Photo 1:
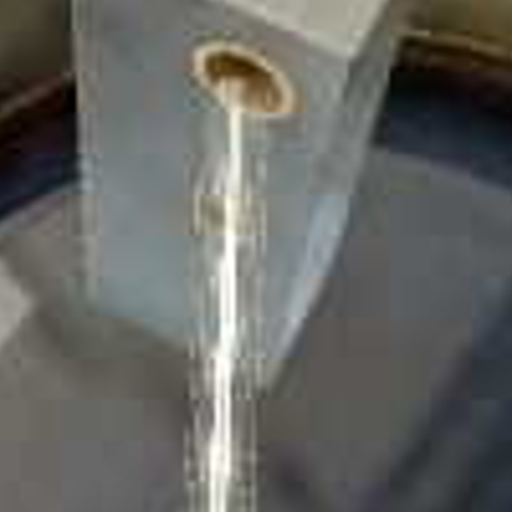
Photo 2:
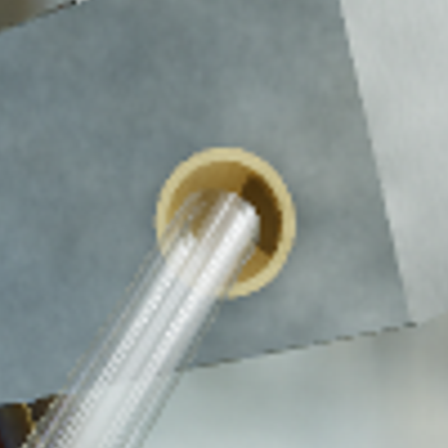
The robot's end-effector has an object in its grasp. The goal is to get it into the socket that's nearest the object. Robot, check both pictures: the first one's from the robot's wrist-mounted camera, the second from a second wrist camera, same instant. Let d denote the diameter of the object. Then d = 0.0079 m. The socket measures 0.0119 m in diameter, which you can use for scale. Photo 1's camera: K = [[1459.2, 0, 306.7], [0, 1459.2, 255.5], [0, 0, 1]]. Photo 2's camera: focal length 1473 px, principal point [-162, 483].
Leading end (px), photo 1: [237, 92]
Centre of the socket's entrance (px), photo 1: [243, 82]
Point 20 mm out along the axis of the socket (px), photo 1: [172, 205]
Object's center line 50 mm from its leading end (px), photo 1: [219, 470]
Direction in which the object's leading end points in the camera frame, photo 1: [0.02, -0.90, 0.44]
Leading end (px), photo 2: [218, 225]
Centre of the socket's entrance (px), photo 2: [222, 223]
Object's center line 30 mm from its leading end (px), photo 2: [107, 407]
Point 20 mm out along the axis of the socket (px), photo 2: [119, 251]
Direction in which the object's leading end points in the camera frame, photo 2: [0.47, -0.61, 0.64]
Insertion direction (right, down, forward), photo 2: [0.63, -0.25, 0.73]
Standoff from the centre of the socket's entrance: 1.9 mm
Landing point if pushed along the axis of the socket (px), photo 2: [227, 223]
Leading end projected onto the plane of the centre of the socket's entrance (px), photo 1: [244, 81]
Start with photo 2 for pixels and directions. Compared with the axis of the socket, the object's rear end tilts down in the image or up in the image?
Down
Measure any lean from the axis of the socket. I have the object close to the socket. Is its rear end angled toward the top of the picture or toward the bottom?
Bottom
